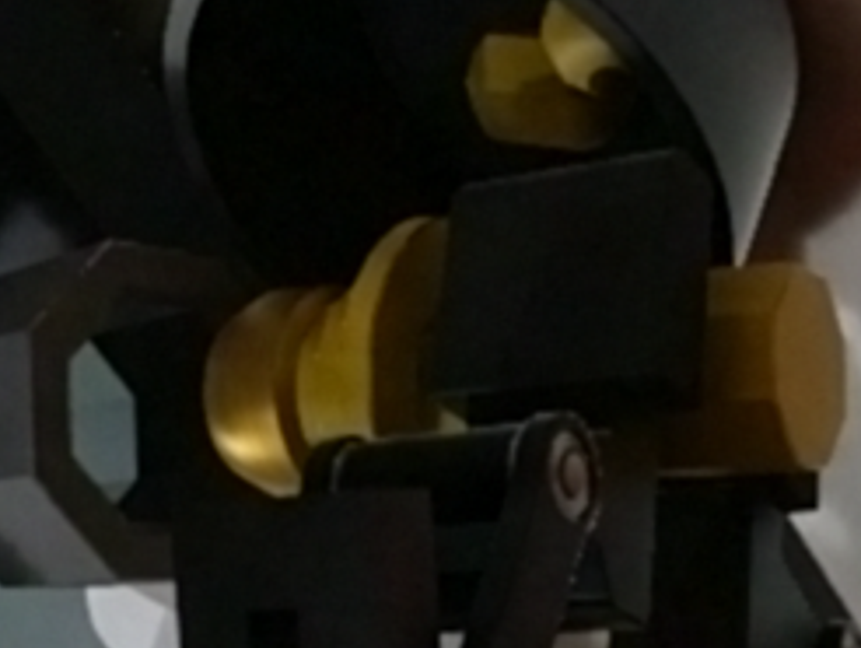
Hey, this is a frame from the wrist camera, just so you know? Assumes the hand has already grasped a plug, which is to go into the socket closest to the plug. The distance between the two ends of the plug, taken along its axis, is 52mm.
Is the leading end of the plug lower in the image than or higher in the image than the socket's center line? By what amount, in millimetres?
0.0 mm
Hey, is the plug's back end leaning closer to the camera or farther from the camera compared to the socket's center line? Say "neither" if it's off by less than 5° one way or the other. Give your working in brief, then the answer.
If it were straight, the plug would be seen about 40° from end-on
It's seen about 52° from end-on
Its back end leans 52 - 40 = 12° farther from the camera, so its leading end points closer to the camera
Final answer: Farther
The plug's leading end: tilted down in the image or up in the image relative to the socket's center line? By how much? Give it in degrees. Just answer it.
Up, 6°
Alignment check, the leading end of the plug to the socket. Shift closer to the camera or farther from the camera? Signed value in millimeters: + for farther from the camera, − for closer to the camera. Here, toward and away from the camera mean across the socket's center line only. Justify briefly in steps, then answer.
Leading end at [255, 395], socket at [169, 411]
Gap along the axis ≈ 3.1 mm
Pushed straight in, it lands at [233, 399]
Its miss has a component of 65.1 px farther from the camera
Scale that way ≈ 8.86 px/mm
Offset = 65.1 / 8.86 = 7.3 mm
Final answer: -7.3
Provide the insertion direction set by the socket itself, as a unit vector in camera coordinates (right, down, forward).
[-0.80, 0.19, 0.57]
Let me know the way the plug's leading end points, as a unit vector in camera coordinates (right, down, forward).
[-0.91, 0.09, 0.40]
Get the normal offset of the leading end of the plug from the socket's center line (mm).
7.3 mm
